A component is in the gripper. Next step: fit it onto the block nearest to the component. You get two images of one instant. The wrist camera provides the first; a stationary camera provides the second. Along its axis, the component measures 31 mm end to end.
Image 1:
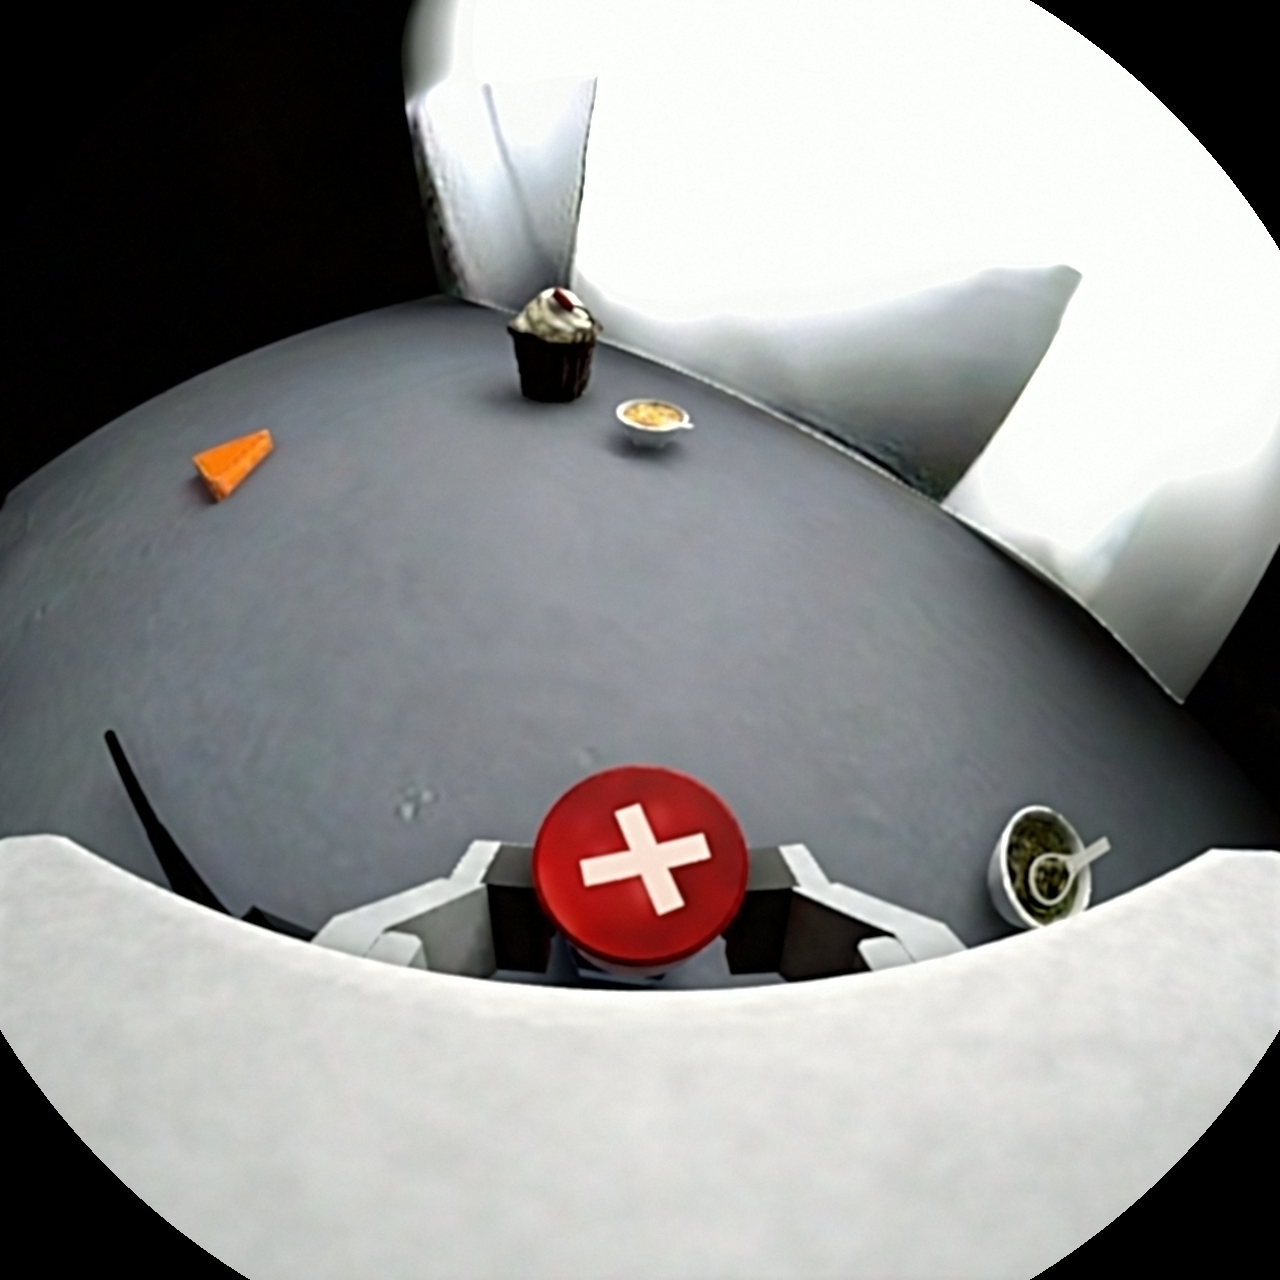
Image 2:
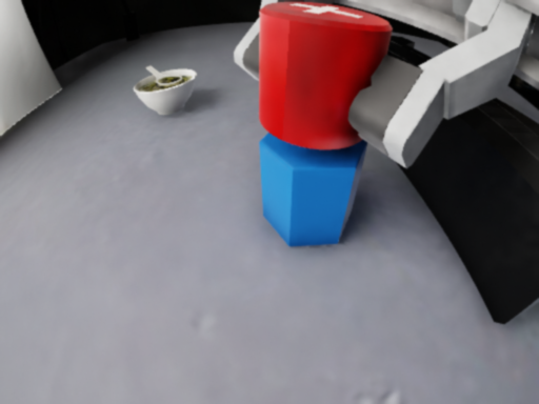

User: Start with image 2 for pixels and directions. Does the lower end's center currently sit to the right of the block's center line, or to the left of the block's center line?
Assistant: left
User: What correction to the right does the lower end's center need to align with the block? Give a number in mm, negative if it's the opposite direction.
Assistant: 1.0
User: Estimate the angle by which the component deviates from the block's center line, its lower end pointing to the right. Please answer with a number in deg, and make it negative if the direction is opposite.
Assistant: -3
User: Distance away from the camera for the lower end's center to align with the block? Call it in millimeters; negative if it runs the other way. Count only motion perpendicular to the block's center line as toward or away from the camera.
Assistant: -0.6
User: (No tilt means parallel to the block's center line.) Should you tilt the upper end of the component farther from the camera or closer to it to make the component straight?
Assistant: farther
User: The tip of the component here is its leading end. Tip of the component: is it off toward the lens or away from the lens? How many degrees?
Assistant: Away from the lens, 3°
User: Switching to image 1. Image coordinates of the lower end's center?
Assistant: (638, 901)
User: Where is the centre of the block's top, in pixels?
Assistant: (629, 907)
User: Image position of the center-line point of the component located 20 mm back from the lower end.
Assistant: (639, 876)
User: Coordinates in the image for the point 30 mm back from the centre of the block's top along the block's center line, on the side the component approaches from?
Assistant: (645, 872)
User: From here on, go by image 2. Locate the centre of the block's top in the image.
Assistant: (315, 138)
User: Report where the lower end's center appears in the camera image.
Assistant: (313, 118)
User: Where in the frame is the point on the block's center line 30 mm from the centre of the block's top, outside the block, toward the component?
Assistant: (322, 36)
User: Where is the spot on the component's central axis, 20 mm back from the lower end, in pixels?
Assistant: (322, 51)
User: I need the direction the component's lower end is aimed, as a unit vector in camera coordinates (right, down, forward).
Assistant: [-0.03, 0.67, 0.74]
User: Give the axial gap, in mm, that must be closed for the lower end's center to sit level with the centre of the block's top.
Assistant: 6.1 mm
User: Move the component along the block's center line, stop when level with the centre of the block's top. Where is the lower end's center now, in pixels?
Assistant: (312, 137)
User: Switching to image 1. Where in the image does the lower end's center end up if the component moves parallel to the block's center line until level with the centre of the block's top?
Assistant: (635, 906)
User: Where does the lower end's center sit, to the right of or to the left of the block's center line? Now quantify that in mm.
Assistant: 1.1 mm right
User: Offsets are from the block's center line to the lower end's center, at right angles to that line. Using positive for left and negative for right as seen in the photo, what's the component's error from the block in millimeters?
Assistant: -1.1 mm
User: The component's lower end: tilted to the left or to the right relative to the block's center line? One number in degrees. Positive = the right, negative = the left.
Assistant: 5
